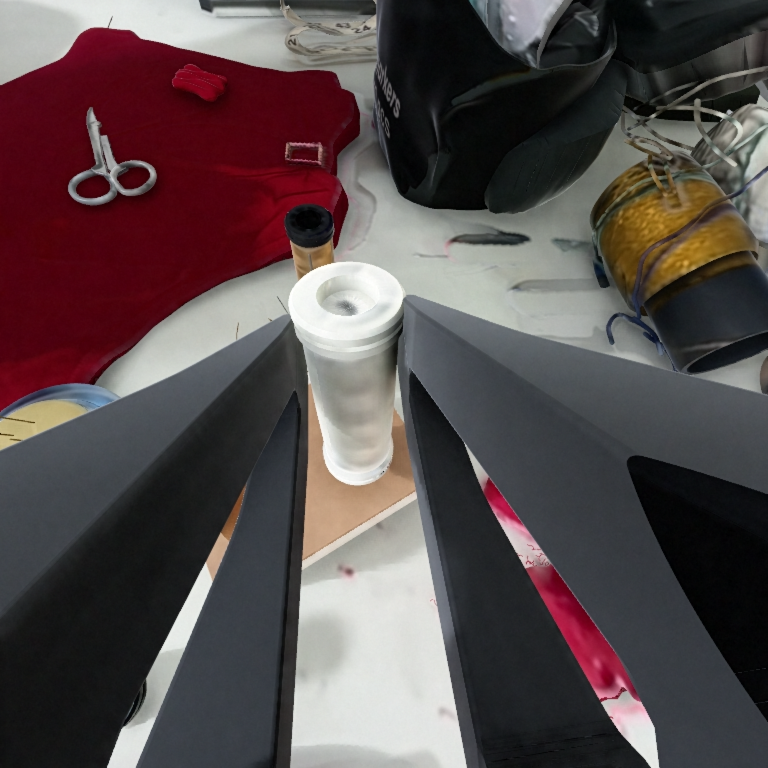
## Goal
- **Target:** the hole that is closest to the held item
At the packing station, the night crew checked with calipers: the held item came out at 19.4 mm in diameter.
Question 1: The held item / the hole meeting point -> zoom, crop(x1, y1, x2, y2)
crop(170, 210, 540, 580)
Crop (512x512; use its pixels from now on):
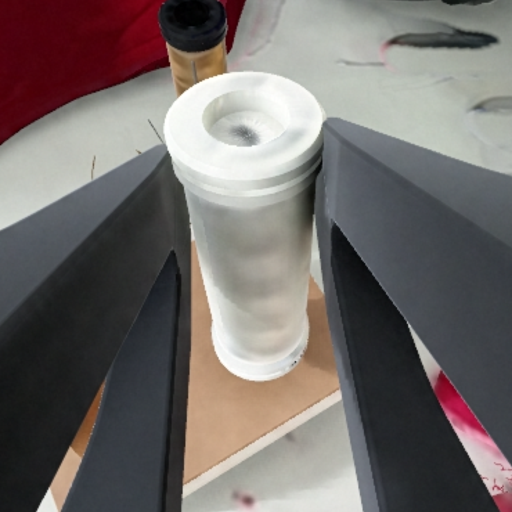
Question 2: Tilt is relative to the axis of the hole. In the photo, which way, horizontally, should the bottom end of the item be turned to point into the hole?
Left
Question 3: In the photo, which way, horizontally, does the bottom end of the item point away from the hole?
Right
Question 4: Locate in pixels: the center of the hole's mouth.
(260, 330)
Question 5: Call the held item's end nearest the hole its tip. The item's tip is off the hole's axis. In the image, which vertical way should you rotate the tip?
Up
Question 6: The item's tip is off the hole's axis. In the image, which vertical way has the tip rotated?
Down
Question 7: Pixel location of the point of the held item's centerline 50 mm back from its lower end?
(248, 159)
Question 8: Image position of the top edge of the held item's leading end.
(262, 297)
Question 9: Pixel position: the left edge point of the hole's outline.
(211, 329)
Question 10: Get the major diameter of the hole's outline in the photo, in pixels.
98 px
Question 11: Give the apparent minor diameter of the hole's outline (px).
95 px
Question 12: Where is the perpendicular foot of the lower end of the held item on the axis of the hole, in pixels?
(260, 313)
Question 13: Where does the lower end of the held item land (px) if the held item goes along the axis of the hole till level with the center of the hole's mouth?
(261, 351)
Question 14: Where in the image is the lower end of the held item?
(261, 337)
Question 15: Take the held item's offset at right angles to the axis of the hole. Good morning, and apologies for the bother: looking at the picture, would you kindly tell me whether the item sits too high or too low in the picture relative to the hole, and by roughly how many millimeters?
Too low, by 5.1 mm
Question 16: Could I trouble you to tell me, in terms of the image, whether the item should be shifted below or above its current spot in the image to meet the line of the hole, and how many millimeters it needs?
Above, 5.1 mm
